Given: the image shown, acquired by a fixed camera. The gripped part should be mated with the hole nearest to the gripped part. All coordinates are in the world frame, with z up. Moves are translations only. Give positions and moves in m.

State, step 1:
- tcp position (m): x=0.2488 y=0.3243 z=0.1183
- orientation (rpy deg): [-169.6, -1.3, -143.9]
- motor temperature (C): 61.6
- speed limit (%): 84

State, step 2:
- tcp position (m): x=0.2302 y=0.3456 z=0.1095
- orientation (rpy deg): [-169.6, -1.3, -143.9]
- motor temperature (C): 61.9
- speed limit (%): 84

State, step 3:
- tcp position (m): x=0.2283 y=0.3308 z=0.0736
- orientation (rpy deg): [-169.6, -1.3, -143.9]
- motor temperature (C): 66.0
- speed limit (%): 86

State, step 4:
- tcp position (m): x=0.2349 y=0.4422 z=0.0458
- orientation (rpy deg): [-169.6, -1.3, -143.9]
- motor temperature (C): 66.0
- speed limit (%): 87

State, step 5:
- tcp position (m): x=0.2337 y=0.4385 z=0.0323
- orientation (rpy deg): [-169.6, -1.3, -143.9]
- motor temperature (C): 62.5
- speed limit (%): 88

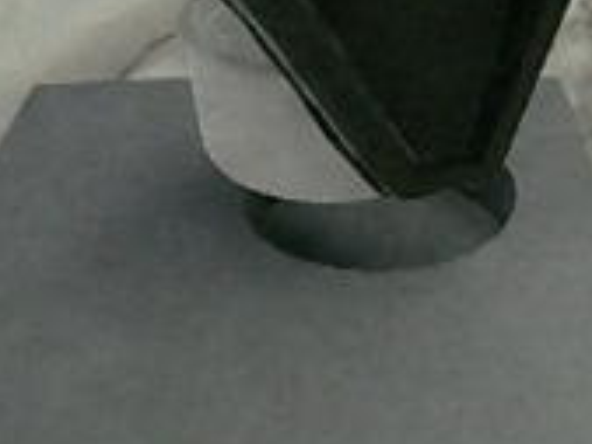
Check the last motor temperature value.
62.5 C

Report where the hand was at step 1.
x=0.2488 y=0.3243 z=0.1183

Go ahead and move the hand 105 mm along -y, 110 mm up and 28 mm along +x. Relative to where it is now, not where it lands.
x=0.0280 y=-0.1050 z=0.1100

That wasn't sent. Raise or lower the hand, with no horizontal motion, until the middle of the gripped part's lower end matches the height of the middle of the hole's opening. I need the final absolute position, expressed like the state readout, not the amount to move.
x=0.2337 y=0.4385 z=0.0234
